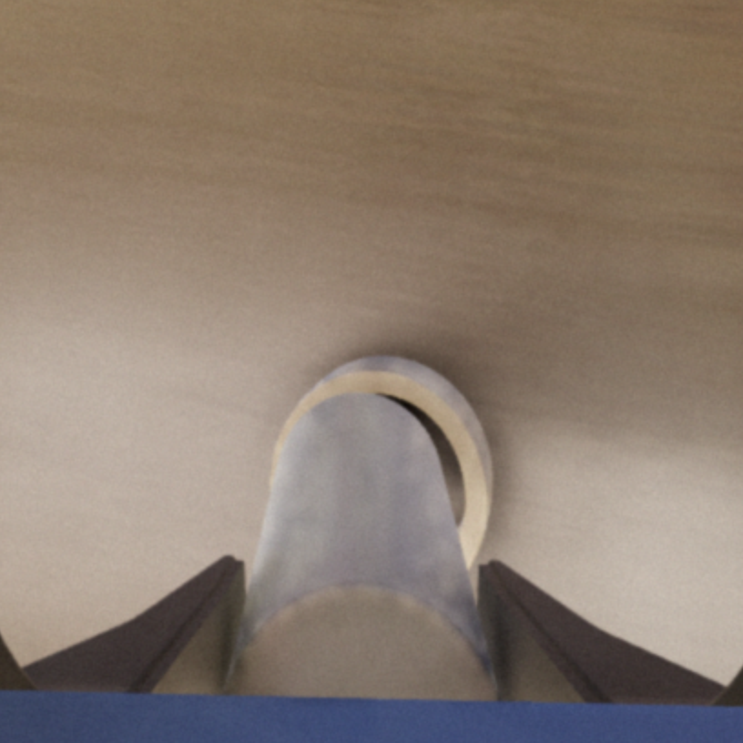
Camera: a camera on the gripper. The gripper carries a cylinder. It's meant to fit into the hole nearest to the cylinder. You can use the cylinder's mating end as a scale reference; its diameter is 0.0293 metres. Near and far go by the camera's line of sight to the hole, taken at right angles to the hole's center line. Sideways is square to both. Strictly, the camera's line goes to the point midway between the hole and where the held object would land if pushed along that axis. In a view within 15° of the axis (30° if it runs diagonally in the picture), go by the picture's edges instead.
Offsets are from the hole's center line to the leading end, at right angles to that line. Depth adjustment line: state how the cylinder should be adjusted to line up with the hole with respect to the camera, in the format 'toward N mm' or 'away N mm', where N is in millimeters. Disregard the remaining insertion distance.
away 3.3 mm

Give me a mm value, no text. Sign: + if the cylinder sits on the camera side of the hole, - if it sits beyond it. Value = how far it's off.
3.3

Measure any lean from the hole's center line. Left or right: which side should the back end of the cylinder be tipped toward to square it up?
Left

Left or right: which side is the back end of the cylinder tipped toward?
Right
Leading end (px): (359, 483)
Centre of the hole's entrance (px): (376, 490)
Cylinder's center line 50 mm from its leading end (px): (361, 598)
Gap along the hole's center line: 12.5 mm
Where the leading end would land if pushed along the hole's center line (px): (370, 463)
